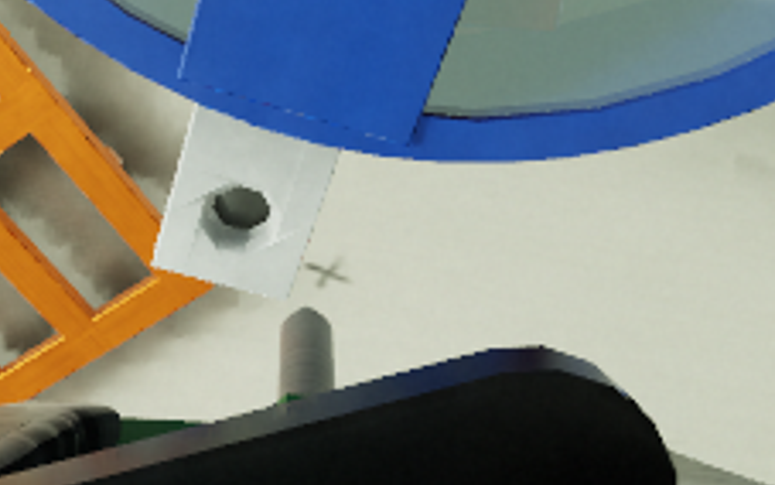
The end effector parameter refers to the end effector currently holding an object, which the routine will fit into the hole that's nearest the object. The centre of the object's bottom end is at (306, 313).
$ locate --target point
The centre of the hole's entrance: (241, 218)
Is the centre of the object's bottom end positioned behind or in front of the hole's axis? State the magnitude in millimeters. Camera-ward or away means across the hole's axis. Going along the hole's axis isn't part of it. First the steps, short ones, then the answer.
Leading end at (306, 313), hole at (241, 218)
Gap along the axis ≈ 13.0 mm
Pushed straight in, it lands at (306, 258)
Its miss has a component of 36.8 px away from the viewer
Scale that way ≈ 7.06 px/mm
Offset = 36.8 / 7.06 = 5.2 mm
Answer: Behind, 5.2 mm
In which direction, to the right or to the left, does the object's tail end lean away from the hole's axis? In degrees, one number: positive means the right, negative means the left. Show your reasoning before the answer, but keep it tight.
Leading end at (306, 313)
10 mm back along its center line: (306, 355)
If it were straight, that would be at (306, 362)
The difference has a component of 0.4 px to the left
At about 9.13 px/mm, that's 0.4 / 9.13 = 0.0 mm
Its tail end leans asin(0.0 / 10) = 0° that way
Answer: 0
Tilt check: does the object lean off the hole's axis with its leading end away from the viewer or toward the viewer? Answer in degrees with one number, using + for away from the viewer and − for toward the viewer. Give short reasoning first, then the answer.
Leading end at (306, 313)
10 mm back along its center line: (306, 355)
If it were straight, that would be at (306, 362)
The difference has a component of 6.5 px toward the viewer
At about 7.54 px/mm, that's 6.5 / 7.54 = 0.9 mm
Its tail end leans asin(0.9 / 10) = 5° that way, so its leading end points away from the viewer
Answer: 5
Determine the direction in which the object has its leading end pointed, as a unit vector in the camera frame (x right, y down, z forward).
[0.00, -0.48, 0.88]
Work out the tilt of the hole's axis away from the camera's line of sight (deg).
28°
